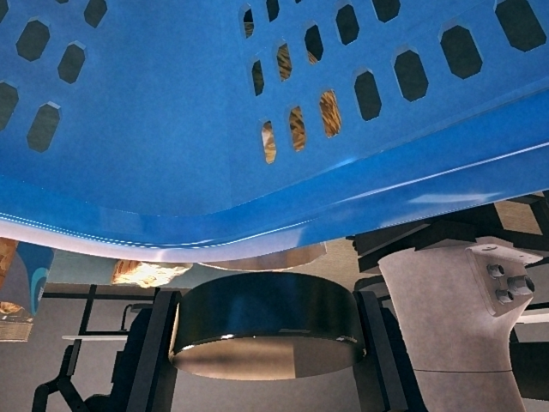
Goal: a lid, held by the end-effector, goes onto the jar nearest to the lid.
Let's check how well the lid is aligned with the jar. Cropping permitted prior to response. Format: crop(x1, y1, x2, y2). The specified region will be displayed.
crop(110, 92, 430, 412)
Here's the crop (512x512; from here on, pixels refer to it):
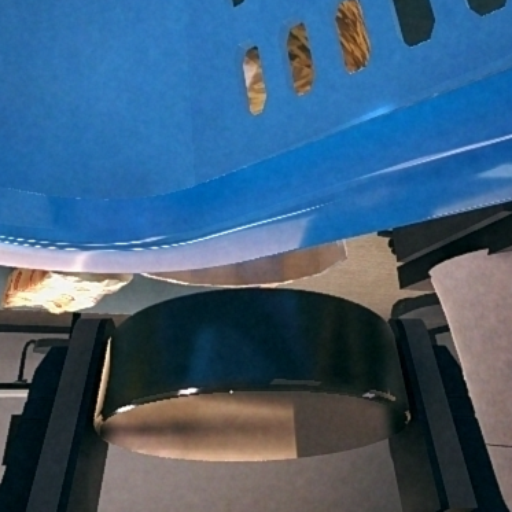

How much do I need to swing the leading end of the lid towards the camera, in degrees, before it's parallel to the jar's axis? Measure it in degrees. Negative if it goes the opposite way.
14

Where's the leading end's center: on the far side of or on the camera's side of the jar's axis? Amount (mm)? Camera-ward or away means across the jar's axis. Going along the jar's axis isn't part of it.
0.5 mm to the camera's side

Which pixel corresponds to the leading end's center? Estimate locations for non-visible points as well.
x=252, y=349

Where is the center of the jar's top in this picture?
x=233, y=260

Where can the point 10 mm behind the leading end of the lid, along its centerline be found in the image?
x=253, y=395

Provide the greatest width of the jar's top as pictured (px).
230

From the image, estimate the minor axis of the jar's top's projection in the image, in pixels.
69

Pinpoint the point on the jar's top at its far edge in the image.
x=235, y=287

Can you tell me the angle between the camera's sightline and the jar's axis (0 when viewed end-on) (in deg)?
73

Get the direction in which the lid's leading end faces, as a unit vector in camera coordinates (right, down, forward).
[-0.03, -0.77, 0.64]

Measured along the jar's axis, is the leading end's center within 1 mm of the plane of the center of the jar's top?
no

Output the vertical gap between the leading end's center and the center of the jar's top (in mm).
21.6

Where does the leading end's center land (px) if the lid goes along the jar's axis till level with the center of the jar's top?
x=252, y=259

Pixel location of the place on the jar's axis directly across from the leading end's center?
x=232, y=350

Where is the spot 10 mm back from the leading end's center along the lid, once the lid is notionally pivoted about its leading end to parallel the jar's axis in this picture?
x=253, y=397
